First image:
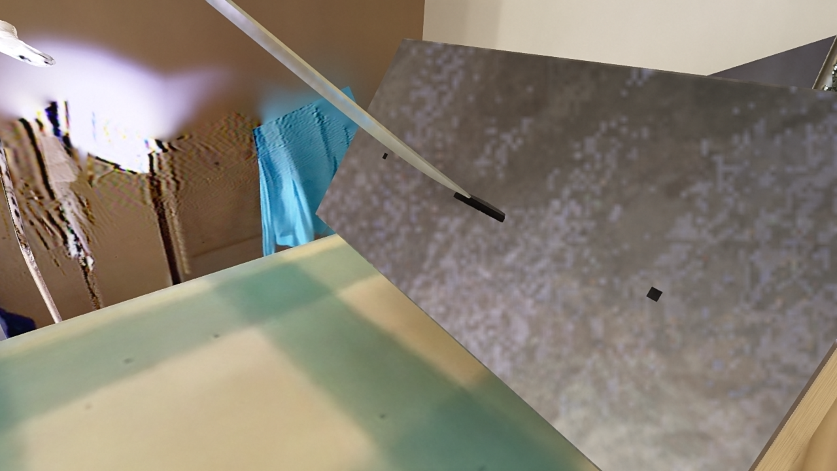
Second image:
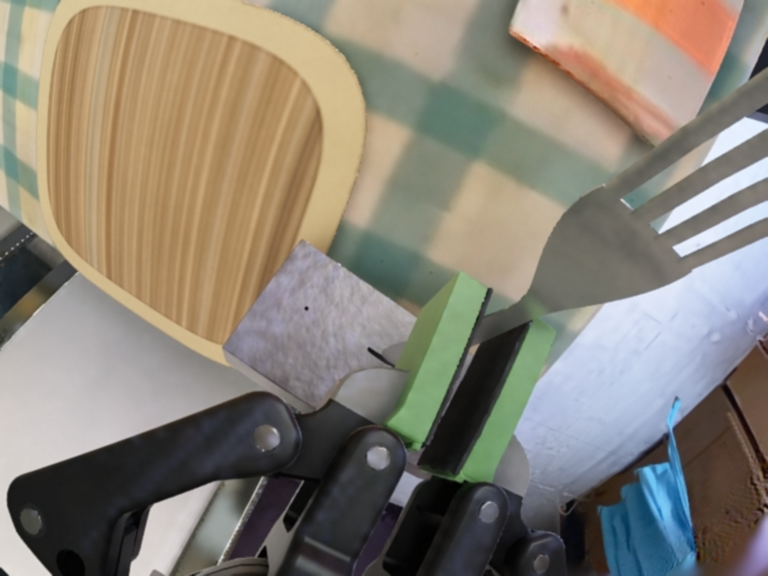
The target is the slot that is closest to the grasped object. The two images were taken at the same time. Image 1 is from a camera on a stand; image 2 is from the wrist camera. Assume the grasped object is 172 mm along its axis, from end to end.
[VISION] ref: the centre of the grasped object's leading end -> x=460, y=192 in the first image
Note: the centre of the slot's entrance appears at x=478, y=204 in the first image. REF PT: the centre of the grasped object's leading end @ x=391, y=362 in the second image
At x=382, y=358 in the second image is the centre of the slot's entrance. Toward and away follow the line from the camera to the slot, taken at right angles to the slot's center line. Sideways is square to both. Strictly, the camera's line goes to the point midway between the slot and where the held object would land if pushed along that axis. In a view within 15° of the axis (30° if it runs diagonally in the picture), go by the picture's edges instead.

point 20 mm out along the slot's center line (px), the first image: x=417, y=169
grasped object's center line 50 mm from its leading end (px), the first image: x=266, y=57
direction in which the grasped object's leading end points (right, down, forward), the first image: [0.61, 0.31, 0.73]
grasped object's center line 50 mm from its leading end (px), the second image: x=432, y=343
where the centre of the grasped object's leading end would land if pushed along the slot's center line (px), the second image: x=388, y=363
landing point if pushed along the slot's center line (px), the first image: x=468, y=197
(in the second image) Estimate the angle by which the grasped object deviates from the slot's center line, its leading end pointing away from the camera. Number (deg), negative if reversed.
5
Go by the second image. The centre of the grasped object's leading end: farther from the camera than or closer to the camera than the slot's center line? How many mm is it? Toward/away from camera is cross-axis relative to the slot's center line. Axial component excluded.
farther, 1.9 mm
